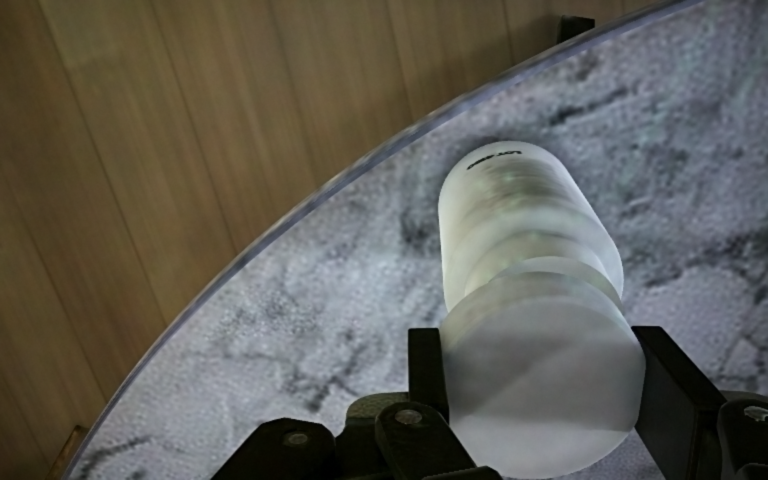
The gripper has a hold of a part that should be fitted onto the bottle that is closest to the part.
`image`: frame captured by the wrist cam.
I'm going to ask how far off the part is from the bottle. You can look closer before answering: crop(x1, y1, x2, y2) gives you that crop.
crop(390, 130, 730, 470)
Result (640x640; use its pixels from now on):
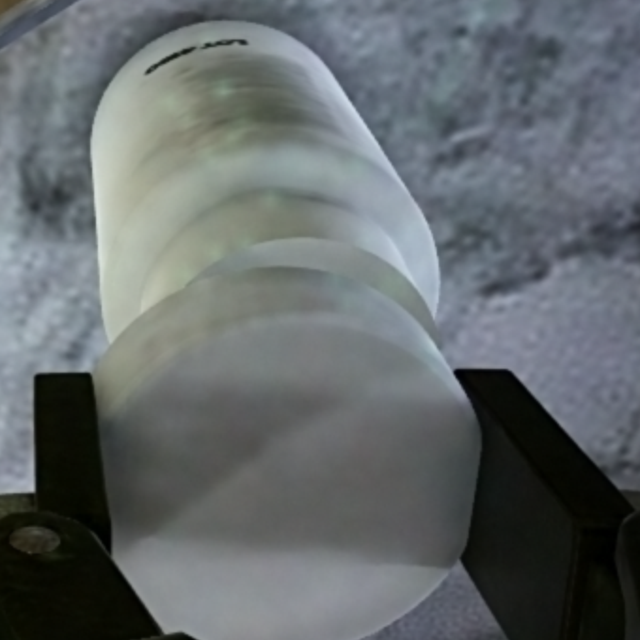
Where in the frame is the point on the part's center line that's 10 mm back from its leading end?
(280, 482)
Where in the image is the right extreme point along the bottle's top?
(438, 331)
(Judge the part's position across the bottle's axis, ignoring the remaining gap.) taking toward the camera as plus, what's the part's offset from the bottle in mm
+6 mm
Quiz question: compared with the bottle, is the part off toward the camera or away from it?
Toward it
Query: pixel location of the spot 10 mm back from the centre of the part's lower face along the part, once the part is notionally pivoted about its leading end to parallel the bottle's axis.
(275, 484)
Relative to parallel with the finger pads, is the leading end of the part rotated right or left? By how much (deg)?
left, 1°
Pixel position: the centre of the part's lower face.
(263, 438)
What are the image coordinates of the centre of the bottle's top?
(292, 370)
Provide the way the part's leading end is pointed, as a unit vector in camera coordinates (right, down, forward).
[0.00, -0.36, 0.93]
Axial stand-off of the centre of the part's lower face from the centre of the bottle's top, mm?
23 mm
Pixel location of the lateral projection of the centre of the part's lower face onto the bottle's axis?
(322, 463)
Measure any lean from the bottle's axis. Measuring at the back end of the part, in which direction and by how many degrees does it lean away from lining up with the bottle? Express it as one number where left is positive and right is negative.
-3°
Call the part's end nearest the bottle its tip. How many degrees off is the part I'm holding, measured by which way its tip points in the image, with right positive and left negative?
-3°
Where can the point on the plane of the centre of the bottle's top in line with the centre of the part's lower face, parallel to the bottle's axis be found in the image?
(239, 347)
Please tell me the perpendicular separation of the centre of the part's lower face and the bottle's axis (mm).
8 mm
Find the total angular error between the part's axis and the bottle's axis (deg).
3°
